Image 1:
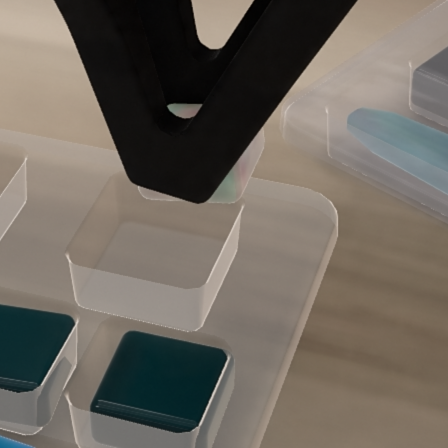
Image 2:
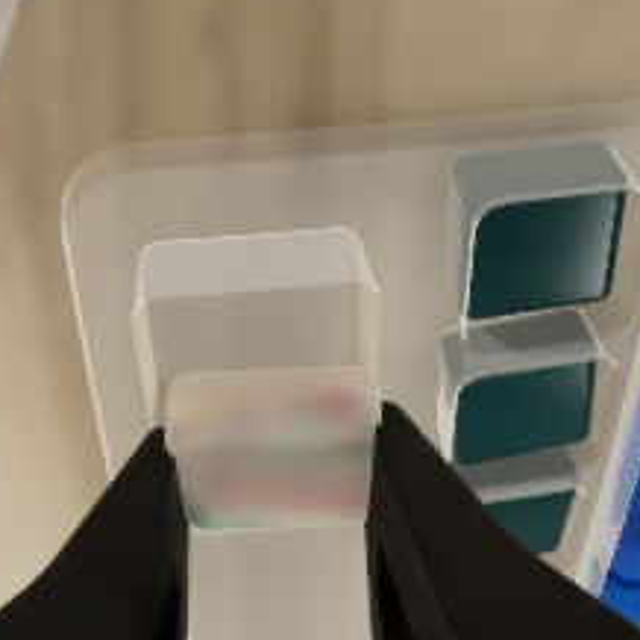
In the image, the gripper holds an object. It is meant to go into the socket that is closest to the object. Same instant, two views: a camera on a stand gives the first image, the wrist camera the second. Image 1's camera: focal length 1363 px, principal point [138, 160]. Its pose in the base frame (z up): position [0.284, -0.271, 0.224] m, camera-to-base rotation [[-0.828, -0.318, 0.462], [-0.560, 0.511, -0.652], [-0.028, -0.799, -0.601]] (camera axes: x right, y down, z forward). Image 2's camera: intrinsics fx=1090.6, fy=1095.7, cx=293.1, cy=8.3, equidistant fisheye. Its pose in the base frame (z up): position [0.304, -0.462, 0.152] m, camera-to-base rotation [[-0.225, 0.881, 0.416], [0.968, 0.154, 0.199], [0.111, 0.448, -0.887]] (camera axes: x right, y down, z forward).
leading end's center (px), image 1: [204, 176]
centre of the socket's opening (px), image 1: [156, 226]
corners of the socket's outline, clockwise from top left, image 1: [117, 168], [248, 194], [201, 291], [60, 260]
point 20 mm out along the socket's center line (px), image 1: [154, 140]
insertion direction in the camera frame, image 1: [0.03, 0.80, 0.60]
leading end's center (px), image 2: [276, 412]
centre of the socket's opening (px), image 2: [260, 376]
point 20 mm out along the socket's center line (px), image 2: [277, 505]
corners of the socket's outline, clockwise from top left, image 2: [128, 302], [384, 281], [376, 436], [151, 455]
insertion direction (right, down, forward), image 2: [-0.11, -0.45, 0.89]
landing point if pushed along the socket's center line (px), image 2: [264, 318]
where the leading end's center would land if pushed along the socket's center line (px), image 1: [204, 238]

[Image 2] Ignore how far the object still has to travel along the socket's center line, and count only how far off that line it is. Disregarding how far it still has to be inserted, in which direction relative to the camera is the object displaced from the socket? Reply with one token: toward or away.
toward

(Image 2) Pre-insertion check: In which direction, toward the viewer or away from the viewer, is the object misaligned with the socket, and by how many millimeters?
Toward the viewer, 10 mm

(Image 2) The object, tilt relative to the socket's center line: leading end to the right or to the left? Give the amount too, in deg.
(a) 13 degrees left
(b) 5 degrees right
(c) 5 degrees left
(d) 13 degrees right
b

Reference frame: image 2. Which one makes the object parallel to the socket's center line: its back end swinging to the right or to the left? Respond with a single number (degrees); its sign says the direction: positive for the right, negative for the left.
5

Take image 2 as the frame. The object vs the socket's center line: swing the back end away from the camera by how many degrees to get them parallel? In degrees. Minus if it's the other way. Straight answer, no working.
-8

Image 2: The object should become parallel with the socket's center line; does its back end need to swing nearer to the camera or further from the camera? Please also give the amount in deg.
nearer, 8 degrees

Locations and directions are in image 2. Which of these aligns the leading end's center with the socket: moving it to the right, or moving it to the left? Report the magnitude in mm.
left, 1 mm

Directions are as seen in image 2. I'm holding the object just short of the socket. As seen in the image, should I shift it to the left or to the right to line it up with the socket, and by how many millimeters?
To the left, 1 mm

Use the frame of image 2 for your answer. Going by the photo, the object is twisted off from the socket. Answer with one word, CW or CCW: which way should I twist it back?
CW

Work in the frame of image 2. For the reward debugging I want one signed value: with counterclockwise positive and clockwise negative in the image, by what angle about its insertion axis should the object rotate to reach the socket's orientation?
-3°
